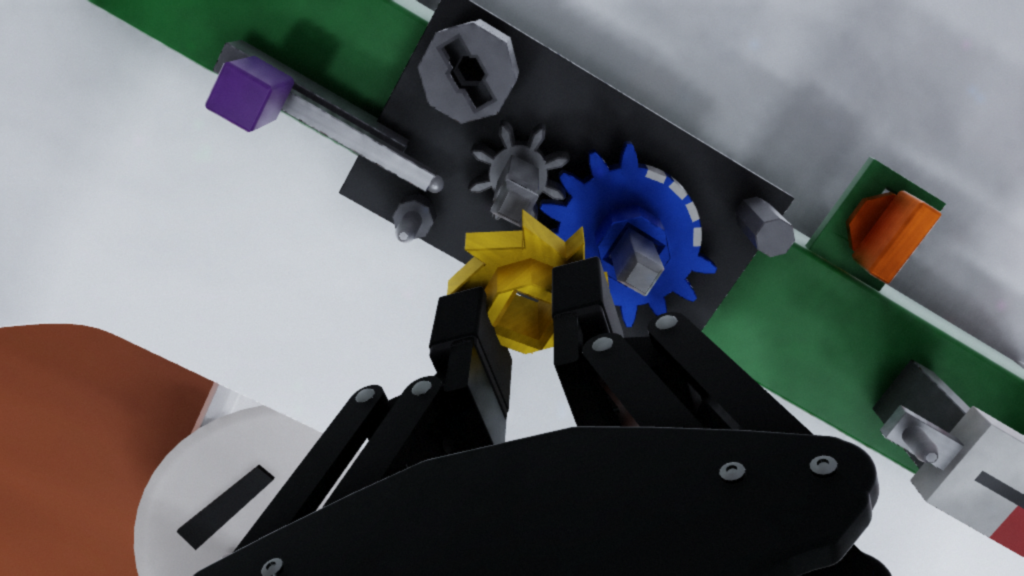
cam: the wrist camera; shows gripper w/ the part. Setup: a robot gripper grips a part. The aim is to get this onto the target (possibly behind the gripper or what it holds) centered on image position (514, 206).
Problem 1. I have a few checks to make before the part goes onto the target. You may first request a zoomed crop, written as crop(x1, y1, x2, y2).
crop(400, 170, 650, 420)
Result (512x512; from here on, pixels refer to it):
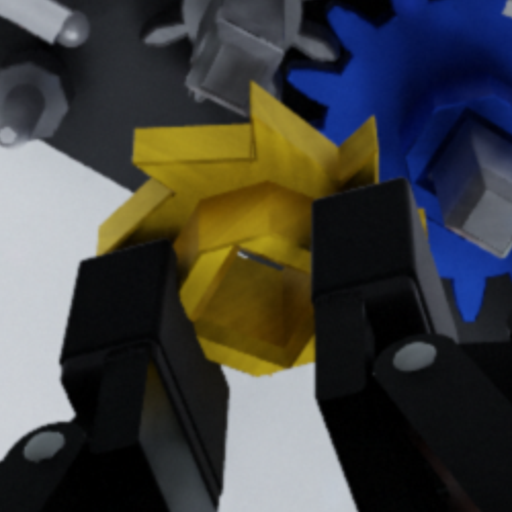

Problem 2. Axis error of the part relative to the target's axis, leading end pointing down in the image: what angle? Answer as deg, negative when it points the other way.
-19

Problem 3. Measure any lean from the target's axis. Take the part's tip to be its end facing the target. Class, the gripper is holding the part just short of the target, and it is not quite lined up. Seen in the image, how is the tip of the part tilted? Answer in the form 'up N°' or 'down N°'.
up 19°

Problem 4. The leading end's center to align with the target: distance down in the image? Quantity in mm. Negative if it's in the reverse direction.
-9.4

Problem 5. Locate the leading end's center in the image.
[261, 216]

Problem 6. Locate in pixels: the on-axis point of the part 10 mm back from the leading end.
[262, 281]

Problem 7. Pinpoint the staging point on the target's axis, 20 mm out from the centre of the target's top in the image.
[227, 123]

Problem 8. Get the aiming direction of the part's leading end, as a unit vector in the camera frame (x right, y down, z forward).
[0.00, -0.61, 0.79]

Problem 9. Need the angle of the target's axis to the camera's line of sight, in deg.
13°

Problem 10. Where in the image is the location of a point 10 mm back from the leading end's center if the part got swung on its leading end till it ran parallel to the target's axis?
[259, 249]

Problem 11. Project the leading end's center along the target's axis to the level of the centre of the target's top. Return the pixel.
[264, 161]
